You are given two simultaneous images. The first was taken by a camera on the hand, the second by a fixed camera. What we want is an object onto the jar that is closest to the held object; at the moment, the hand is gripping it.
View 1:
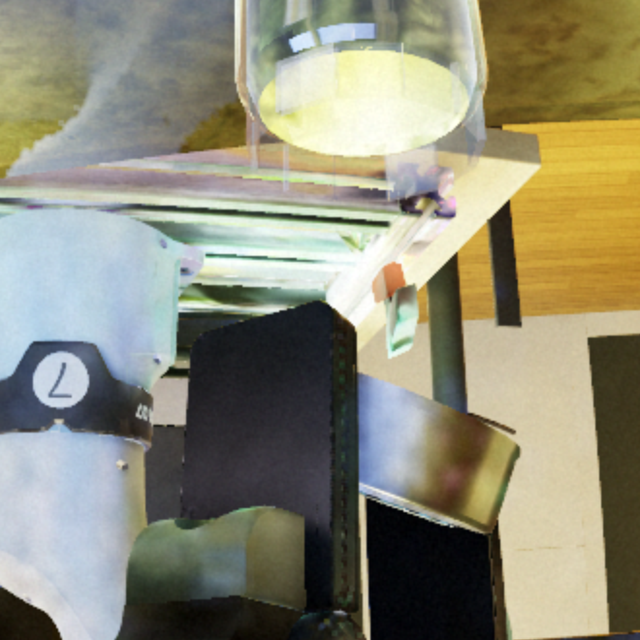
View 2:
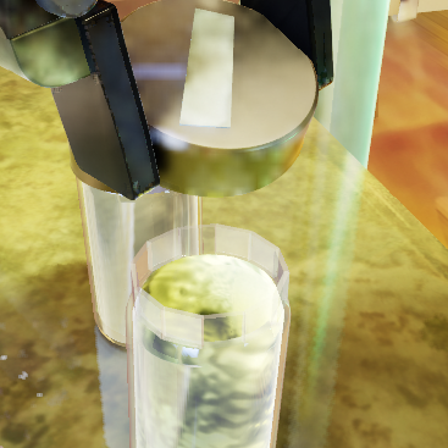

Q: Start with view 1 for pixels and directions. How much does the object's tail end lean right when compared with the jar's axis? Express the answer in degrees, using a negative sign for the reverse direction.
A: -22

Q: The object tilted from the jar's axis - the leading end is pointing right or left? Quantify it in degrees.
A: right, 22°

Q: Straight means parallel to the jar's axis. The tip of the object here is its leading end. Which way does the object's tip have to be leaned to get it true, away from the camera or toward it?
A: Away

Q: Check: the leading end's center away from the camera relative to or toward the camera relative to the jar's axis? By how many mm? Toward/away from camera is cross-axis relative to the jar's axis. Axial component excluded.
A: toward, 1.7 mm

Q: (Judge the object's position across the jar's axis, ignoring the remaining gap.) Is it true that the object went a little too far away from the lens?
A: No

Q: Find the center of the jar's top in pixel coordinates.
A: [365, 154]

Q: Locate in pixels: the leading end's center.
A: [375, 401]

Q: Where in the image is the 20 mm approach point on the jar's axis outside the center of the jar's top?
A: [369, 267]

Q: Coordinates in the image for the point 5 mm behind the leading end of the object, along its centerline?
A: [364, 433]

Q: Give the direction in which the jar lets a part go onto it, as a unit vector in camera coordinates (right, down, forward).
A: [-0.04, -0.97, 0.24]

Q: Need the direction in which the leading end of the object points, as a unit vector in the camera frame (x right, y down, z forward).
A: [0.34, -0.93, 0.15]

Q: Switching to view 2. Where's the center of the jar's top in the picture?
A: [209, 267]

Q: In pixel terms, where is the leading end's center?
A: [202, 113]

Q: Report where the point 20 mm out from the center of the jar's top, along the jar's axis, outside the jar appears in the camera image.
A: [209, 198]

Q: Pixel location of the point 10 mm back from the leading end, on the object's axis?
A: [209, 79]

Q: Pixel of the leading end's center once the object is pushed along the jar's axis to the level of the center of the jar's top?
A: [202, 268]

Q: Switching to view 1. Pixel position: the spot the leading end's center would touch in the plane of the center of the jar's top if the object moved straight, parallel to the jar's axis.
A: [366, 149]

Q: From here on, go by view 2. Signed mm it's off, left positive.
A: 1.7 mm
